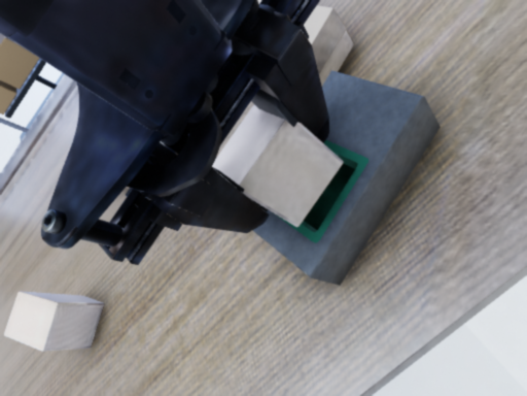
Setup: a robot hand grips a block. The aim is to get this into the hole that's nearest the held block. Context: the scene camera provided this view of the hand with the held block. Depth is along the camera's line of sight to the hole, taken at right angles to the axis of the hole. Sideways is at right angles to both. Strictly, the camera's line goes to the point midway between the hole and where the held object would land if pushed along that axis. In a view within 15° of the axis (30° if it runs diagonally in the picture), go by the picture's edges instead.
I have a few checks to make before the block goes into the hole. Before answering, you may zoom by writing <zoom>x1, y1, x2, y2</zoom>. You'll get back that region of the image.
<zoom>220, 120, 400, 300</zoom>
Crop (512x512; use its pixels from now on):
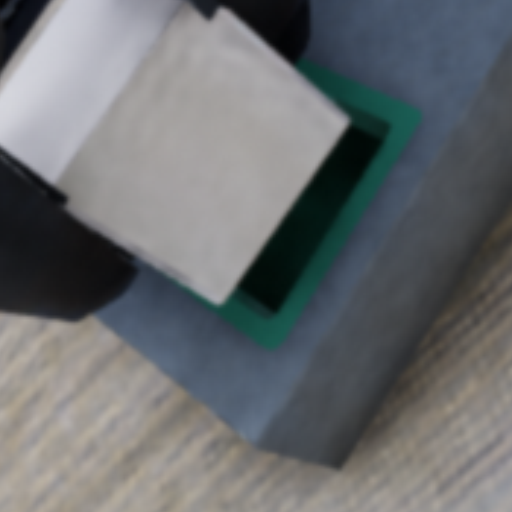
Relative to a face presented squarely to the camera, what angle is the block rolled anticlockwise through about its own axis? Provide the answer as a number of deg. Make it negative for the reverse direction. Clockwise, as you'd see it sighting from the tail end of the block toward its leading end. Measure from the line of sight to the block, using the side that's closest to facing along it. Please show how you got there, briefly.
Across its leading end, its midline runs from (167, 271) to (290, 96)
Square to the camera, that would run from (162, 267) to (295, 99)
So it's rolled about 6° anticlockwise
Final answer: +6
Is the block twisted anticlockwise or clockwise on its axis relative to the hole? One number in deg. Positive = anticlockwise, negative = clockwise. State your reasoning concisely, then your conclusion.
Across its leading end, its midline runs from (167, 271) to (290, 96)
Matched to the hole, that would run from (166, 271) to (290, 96)
So it's rolled about 0°
Final answer: 0
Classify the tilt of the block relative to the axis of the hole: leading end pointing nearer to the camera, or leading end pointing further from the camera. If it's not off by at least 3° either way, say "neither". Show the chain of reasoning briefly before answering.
If it were straight, the block would be seen about 37° from end-on
It's seen about 55° from end-on
Its tail end leans 55 - 37 = 18° further from the camera, so its leading end points nearer to the camera
Final answer: Nearer
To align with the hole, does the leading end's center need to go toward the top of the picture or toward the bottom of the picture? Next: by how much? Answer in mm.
Up, 2.4 mm
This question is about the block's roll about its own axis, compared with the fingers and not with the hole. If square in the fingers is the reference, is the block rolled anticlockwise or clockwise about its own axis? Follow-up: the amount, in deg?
Clockwise, 1°
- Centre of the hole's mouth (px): (252, 179)
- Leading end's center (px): (228, 184)
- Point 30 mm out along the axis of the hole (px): (132, 102)
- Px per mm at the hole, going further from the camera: 5.6
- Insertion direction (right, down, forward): [0.59, 0.29, 0.75]
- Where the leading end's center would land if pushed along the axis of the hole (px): (249, 197)
